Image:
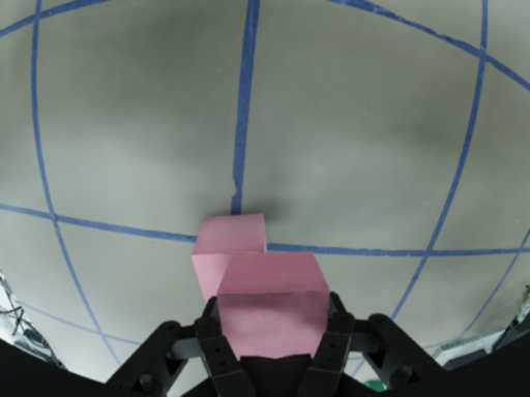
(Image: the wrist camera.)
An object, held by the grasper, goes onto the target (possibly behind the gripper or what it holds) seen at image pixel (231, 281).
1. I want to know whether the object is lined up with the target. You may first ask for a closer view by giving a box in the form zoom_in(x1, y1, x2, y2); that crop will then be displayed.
zoom_in(190, 137, 450, 397)
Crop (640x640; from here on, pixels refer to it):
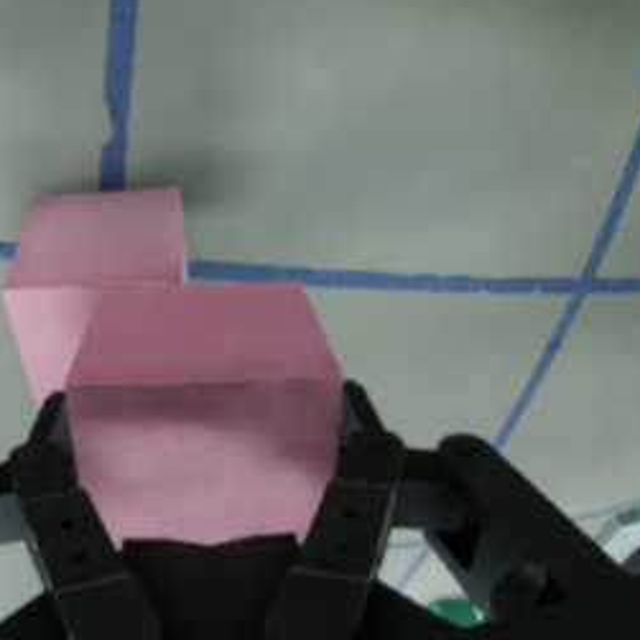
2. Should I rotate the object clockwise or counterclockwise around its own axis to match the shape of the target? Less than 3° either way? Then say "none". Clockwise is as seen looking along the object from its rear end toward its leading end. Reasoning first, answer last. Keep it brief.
Across its leading end, its midline runs from (107, 371) to (298, 364)
Matched to the target, that would run from (108, 374) to (298, 361)
So it's rolled about 2° clockwise
=> none
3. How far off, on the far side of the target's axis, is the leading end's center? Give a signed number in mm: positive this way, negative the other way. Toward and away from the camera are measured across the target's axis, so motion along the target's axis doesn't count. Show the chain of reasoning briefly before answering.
Leading end at (203, 369), target at (102, 354)
Gap along the axis ≈ 17.2 mm
Pushed straight on, it lands at (201, 333)
Its miss has a component of 26.4 px toward the camera
Scale that way ≈ 2.19 px/mm
Offset = 26.4 / 2.19 = 12.1 mm
=> -12.1
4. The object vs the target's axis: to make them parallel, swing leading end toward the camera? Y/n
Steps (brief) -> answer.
If it were straight, the object would be seen about 45° from end-on
It's seen about 29° from end-on
Its rear end leans 45 - 29 = 16° toward the camera, so its leading end points away from the camera
=> Yes
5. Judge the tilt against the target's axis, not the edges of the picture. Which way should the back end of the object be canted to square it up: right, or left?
It should be canted right.
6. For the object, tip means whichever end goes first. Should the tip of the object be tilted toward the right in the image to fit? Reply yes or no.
no
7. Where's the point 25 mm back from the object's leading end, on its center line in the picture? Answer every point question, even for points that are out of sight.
(204, 413)
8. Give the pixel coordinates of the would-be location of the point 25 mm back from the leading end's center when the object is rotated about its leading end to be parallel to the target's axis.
(206, 431)
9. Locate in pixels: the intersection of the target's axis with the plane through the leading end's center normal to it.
(97, 391)
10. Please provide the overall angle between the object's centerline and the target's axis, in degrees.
16
